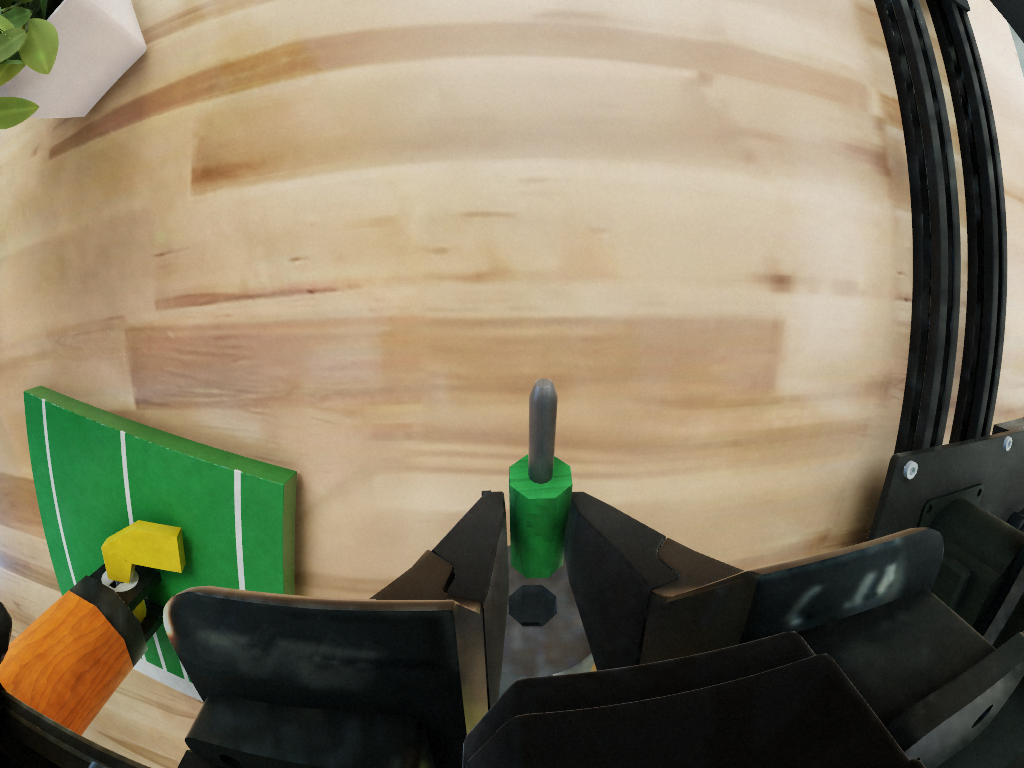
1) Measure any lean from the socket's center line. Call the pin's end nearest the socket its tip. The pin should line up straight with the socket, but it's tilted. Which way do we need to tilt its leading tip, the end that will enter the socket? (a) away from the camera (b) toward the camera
a
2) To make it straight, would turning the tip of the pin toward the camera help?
No
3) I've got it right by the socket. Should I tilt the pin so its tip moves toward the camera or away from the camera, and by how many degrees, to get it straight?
Tip away from the camera, 1.8°
